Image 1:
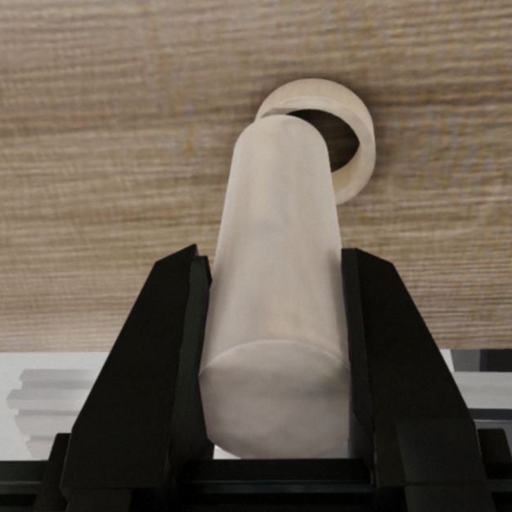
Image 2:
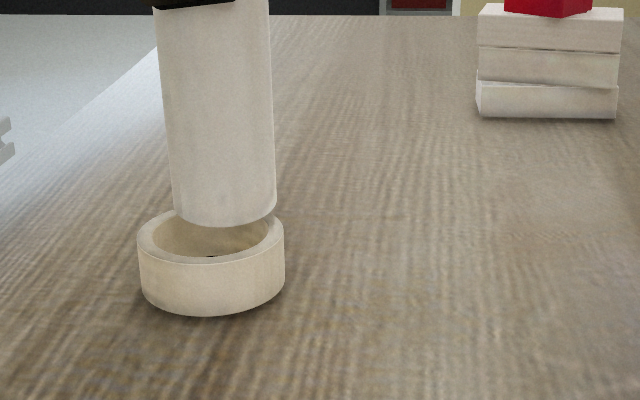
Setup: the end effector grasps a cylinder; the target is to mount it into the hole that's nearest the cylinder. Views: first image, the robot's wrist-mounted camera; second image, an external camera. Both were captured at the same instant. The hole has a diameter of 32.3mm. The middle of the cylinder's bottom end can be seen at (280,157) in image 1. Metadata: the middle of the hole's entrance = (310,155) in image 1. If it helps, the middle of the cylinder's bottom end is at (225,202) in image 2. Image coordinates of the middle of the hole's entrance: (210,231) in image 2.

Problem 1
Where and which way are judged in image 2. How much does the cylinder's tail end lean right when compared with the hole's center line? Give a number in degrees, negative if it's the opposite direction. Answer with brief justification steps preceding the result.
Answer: Leading end at (225,202)
50 mm back along its center line: (213,34)
If it were straight, that would be at (214,29)
The difference has a component of 2.4 px left
At about 3.82 px/mm, that's 2.4 / 3.82 = 0.6 mm
Its tail end leans asin(0.6 / 50) = 1° that way, so its leading end points right
Answer: -1
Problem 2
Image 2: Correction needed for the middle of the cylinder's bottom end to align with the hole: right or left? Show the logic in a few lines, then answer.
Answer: Leading end at (225,202), hole at (210,231)
Gap along the axis ≈ 5.1 mm
Pushed straight in, it lands at (226,218)
Its miss has a component of 16.8 px right
Scale that way ≈ 3.53 px/mm
Offset = 16.8 / 3.53 = 4.8 mm
Answer: Left
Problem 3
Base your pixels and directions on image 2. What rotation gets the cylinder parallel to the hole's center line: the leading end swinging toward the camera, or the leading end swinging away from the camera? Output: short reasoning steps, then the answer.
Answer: If it were straight, the cylinder would be seen about 67° from end-on
It's seen about 62° from end-on
Its tail end leans 67 - 62 = 5° toward the camera, so its leading end points away from the camera
Answer: Toward
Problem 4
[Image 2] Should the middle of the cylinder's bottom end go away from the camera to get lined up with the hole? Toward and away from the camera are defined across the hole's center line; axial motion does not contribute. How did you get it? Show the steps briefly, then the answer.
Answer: Image 2: leading end at (225,202), hole at (210,231)
Image 1: leading end at (280,157), hole at (310,155)
Let g be the gap along the axis, d the offset away from image 2's camera, and s the offset to the right in image 2
s ≈ 4.8 mm
In image 2 it looks 7.8 mm out along the axis: 0.91 g + 0.41 d = 7.8
In image 1 it looks -9.1 mm across the axis (right is positive): -0.9 d - 0.43 s = -9.1
Solving: g = 5.0 mm, d = 7.8 mm
Answer: No
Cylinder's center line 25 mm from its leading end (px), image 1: (280,199)
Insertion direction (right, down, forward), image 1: [0.12, -0.44, 0.89]
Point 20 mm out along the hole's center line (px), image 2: (205,164)
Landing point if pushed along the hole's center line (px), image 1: (282,149)
